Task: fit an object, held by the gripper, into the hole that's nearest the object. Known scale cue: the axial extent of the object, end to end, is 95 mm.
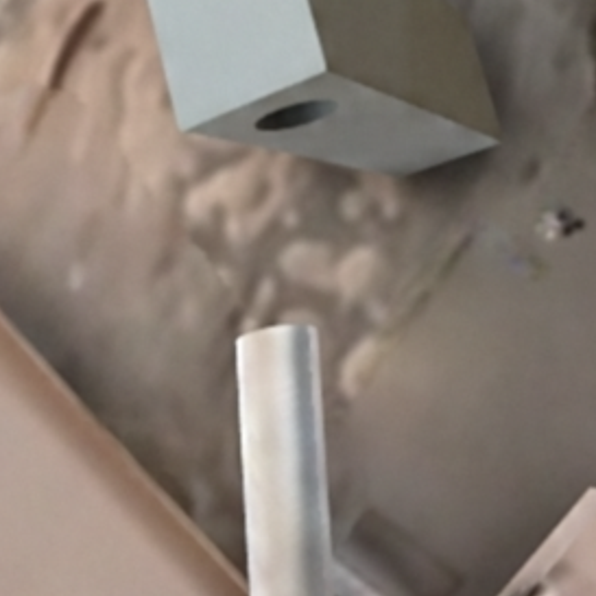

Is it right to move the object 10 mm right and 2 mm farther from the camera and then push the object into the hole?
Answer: No. Tilt the object's rear end 10 deg right and 12 deg farther from the camera, pivoting on its leading end. Then make that move, and slide it straight in.

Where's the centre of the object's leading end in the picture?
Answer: (277, 331)

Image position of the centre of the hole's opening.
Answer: (296, 115)

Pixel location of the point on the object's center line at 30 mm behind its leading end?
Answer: (292, 560)

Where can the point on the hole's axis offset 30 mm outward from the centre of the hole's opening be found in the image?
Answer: (351, 325)

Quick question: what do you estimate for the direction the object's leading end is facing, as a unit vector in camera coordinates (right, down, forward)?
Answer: [-0.07, -0.98, 0.20]

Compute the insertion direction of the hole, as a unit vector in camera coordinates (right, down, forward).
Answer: [-0.25, -0.97, 0.00]

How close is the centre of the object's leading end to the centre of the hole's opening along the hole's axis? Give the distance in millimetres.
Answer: 28 mm

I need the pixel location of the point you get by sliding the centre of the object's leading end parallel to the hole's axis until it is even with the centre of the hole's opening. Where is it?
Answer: (225, 129)

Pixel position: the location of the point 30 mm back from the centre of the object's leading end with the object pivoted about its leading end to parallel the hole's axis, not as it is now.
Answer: (334, 551)
